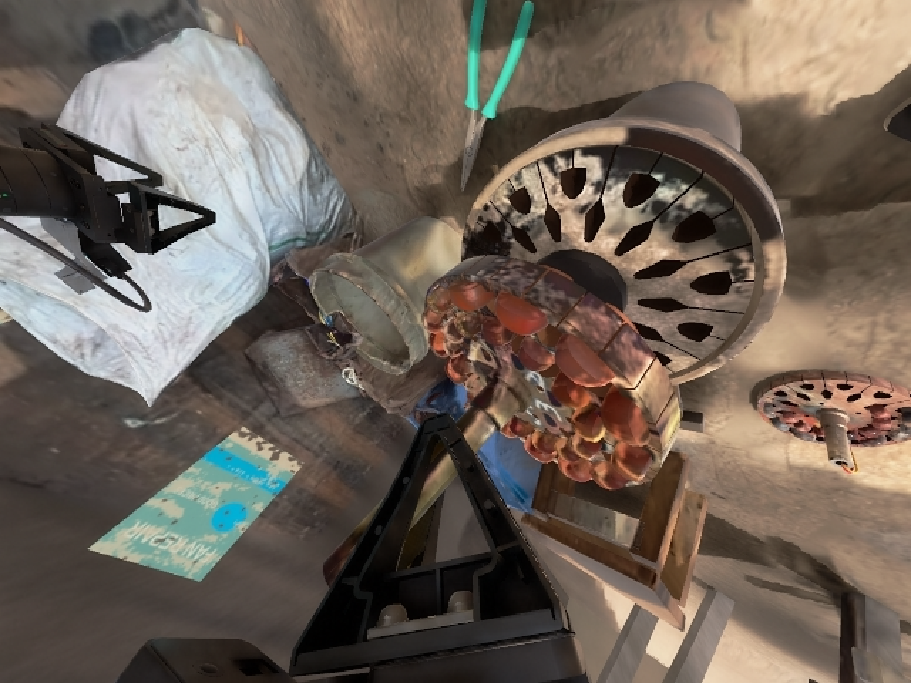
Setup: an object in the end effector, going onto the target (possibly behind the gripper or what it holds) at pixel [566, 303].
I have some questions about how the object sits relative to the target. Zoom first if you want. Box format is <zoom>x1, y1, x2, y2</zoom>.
<zoom>350, 180, 750, 580</zoom>
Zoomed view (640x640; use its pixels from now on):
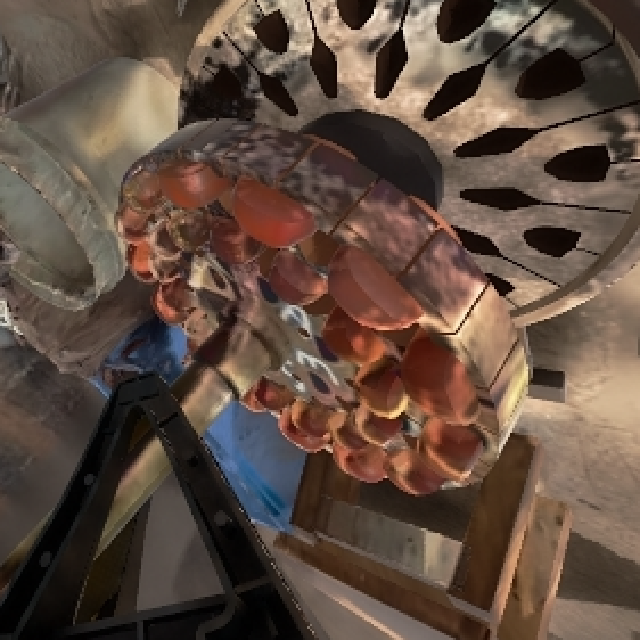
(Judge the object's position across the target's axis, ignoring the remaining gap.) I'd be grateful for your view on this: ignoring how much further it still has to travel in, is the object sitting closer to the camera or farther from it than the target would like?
farther
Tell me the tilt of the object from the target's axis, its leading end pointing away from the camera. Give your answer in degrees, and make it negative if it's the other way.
-8
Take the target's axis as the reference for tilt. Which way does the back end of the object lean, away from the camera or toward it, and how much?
Away from the camera, 8 degrees.
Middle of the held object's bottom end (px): [298, 285]
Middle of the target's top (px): [345, 196]
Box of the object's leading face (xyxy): [168, 118, 516, 420]
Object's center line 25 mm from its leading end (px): [253, 335]
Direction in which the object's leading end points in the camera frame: [0.69, -0.62, 0.36]
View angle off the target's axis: 39°
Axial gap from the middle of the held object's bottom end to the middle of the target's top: 39.4 mm
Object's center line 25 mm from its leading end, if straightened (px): [265, 338]
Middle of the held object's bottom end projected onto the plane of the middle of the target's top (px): [338, 218]
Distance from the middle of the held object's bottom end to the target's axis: 11.0 mm
